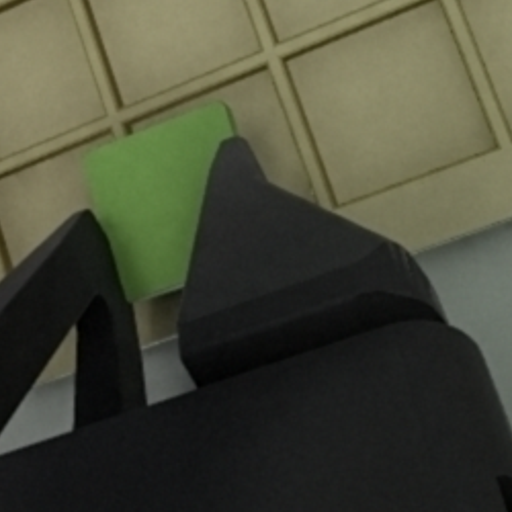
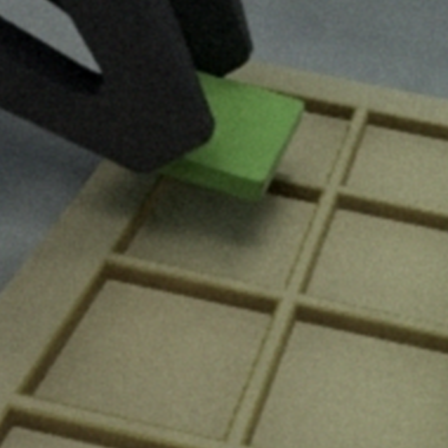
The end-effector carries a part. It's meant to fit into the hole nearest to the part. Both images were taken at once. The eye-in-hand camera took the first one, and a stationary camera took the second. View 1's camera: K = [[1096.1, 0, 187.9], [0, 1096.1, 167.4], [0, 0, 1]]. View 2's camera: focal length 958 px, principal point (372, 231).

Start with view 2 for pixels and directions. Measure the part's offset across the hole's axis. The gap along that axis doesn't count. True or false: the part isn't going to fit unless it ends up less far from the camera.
True
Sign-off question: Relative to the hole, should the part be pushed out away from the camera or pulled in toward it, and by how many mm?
In toward the camera, 6.3 mm
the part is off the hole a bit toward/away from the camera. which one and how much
away, 6.3 mm
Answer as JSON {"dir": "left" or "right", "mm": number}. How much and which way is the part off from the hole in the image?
{"dir": "left", "mm": 3.5}
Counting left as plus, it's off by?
3.5 mm
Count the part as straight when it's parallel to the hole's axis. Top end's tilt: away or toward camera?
toward
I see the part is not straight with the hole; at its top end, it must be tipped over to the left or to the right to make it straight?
It must be tipped to the left.
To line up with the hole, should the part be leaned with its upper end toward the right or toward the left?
Its upper end should be leaned toward the left.
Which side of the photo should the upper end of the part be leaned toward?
The left.
